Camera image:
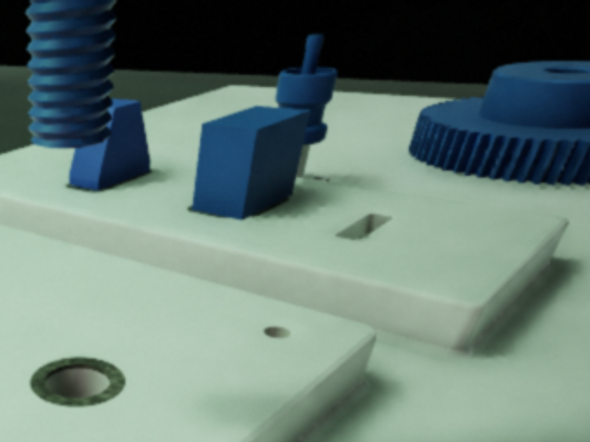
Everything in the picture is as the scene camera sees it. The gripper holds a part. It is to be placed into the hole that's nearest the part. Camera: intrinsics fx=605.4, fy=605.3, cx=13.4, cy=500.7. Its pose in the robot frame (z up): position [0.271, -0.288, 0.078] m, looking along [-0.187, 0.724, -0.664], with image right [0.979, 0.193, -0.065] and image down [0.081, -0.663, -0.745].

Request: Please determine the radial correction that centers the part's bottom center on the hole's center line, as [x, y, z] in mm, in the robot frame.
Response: [0.6, 2.3, 0.0]
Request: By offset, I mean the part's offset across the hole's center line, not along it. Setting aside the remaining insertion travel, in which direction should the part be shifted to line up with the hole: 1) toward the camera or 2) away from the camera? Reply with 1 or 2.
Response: 2
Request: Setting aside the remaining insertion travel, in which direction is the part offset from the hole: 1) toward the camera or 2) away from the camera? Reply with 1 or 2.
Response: 1
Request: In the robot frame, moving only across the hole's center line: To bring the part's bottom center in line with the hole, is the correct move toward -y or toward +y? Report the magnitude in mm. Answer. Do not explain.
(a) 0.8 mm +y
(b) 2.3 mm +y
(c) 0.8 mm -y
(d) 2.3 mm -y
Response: b
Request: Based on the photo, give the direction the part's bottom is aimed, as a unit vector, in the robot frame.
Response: [-0.01, 0.02, -1.00]
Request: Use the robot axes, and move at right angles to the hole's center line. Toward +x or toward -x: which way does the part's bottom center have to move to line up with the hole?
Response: +x
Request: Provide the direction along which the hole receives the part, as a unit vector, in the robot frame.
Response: [0.00, 0.00, -1.00]
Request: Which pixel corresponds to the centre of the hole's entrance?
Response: [77, 380]
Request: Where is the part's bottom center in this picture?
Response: [69, 138]
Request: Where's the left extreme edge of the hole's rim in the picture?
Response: [44, 381]
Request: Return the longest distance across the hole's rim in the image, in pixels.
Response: 65
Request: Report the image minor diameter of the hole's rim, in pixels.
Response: 34
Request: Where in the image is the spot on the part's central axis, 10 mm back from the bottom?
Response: [69, 11]
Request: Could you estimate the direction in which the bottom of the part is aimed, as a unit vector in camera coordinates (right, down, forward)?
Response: [0.06, 0.73, 0.68]
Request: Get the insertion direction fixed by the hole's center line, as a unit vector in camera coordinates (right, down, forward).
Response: [0.07, 0.74, 0.66]
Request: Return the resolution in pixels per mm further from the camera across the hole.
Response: 3.8
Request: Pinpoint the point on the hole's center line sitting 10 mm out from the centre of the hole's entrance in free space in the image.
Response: [77, 309]
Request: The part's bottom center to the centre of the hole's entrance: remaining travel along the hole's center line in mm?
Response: 29.1 mm
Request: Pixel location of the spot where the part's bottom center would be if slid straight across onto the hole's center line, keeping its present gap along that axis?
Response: [78, 133]
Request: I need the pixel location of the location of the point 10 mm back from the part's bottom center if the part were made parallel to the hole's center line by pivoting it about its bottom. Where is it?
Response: [69, 11]
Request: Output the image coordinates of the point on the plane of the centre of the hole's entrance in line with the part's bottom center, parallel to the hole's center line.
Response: [70, 389]
